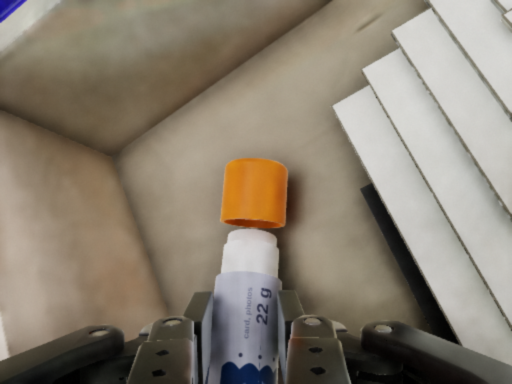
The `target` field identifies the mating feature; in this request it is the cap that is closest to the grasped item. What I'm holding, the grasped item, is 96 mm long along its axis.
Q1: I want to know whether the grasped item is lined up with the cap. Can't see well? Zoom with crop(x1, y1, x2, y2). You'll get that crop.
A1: crop(90, 144, 330, 384)
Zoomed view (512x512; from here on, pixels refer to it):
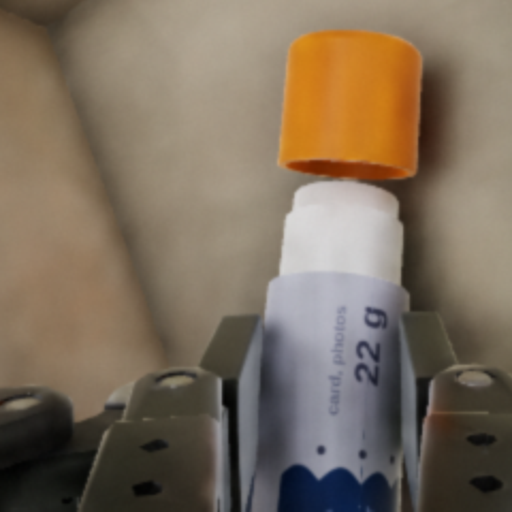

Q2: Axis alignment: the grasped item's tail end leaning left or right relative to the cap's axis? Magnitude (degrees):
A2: Left, 1 degree

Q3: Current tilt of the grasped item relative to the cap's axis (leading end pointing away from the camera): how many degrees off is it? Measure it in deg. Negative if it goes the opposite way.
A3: +15

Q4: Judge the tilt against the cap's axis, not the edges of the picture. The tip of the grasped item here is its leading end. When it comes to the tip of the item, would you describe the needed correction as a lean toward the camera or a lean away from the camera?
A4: Toward

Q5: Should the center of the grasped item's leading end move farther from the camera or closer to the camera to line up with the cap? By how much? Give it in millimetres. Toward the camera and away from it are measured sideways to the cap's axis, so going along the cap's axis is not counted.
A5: Hard to tell from this view: somewhere between 9.0 mm closer and 5.0 mm farther. I'd look again from closer, or from another side.
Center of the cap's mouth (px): [347, 169]
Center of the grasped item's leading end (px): [346, 200]
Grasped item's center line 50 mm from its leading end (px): [324, 472]
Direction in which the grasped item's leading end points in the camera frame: [0.07, -0.89, 0.45]
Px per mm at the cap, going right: 5.2
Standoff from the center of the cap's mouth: 5.5 mm
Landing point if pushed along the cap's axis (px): [348, 173]
